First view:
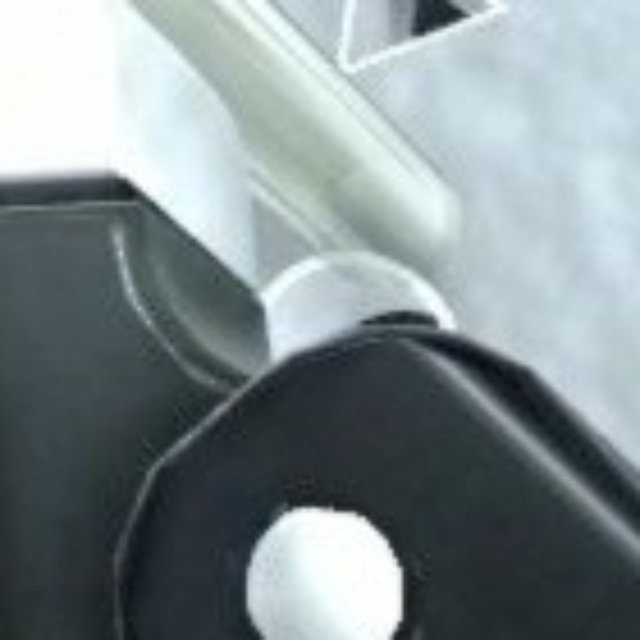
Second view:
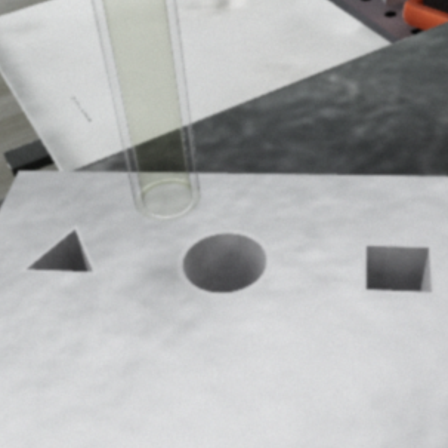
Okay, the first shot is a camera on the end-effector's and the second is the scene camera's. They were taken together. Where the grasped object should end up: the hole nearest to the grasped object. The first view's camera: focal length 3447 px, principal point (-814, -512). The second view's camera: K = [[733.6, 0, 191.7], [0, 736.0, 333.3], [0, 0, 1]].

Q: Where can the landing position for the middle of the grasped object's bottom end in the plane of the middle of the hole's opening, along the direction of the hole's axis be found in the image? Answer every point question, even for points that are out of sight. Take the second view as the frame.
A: (175, 245)
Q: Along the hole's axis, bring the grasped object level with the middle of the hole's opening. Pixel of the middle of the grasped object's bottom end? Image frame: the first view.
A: (415, 246)
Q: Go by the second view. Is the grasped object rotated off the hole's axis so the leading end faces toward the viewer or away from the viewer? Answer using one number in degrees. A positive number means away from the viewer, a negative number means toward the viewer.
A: +0.1
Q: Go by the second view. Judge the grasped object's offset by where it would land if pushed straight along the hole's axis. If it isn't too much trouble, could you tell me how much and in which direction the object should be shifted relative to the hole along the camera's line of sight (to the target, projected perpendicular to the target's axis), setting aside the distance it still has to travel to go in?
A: 5.5 mm toward the camera
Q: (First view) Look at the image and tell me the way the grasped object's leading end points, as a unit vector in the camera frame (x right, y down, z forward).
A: [0.50, 0.38, 0.78]
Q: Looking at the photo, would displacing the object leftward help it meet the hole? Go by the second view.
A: No
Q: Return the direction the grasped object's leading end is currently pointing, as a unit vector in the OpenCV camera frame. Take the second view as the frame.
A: [0.11, 0.64, 0.76]
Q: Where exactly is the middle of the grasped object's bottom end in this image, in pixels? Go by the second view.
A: (167, 200)
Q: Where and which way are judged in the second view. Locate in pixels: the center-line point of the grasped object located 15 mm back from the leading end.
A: (153, 117)
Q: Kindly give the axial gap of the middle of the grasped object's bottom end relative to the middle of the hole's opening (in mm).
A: 9.7
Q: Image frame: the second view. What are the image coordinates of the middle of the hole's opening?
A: (224, 262)
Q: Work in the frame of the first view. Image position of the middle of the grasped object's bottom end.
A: (384, 218)
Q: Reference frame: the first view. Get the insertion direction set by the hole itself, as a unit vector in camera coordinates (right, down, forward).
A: [0.50, 0.38, 0.78]
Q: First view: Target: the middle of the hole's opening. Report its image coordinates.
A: (350, 357)
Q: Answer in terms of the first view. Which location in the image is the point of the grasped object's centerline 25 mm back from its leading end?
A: (295, 136)
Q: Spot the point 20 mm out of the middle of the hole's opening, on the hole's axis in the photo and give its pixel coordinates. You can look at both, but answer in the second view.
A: (214, 160)
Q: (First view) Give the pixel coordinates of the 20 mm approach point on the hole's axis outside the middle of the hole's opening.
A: (280, 304)
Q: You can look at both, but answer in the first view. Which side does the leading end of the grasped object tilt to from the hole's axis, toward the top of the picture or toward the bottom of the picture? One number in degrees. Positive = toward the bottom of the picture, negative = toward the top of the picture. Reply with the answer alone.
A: +0.1
